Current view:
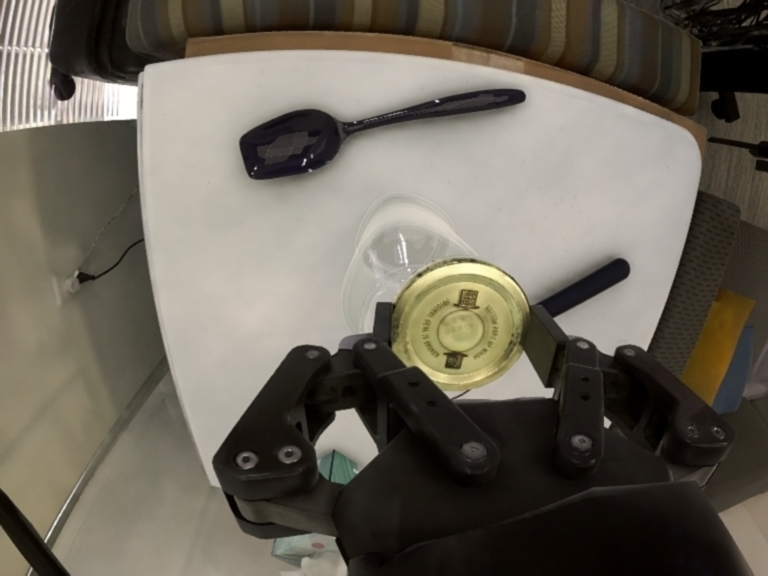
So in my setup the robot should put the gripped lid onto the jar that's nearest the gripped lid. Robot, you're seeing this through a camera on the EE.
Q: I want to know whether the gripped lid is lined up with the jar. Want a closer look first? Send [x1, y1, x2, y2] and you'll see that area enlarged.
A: [310, 140, 650, 480]
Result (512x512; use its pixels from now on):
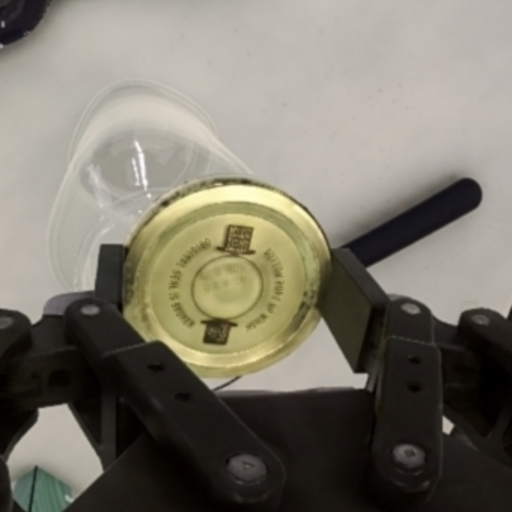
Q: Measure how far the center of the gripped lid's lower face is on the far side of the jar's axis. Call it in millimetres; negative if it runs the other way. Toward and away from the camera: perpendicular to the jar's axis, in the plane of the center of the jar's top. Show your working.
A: Leading end at (223, 274), jar at (165, 290)
Gap along the axis ≈ 6.6 mm
Pushed straight on, it lands at (219, 264)
Its miss has a component of 12.3 px closer to the camera
Scale that way ≈ 2.66 px/mm
Offset = 12.3 / 2.66 = 4.6 mm
So: -4.6
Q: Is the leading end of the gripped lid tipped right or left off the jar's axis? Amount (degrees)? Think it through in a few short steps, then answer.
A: Leading end at (223, 274)
10 mm back along its center line: (228, 289)
If it were straight, that would be at (229, 290)
The difference has a component of 0.3 px left
At about 3.38 px/mm, that's 0.3 / 3.38 = 0.1 mm
Its back end leans asin(0.1 / 10) = 1° that way, so its leading end points right
So: right, 1°
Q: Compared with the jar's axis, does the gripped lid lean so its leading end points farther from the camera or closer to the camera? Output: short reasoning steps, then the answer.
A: If it were straight, the gripped lid would be seen about 31° from end-on
It's seen about 28° from end-on
Its back end leans 31 - 28 = 3° closer to the camera, so its leading end points farther from the camera
So: farther
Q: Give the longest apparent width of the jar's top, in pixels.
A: 180 px
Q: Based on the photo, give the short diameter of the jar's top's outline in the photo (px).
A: 154 px
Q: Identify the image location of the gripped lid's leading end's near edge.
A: (200, 175)
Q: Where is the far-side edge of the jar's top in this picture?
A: (185, 359)
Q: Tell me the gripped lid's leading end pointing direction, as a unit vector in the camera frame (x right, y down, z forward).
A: [0.03, -0.36, 0.93]
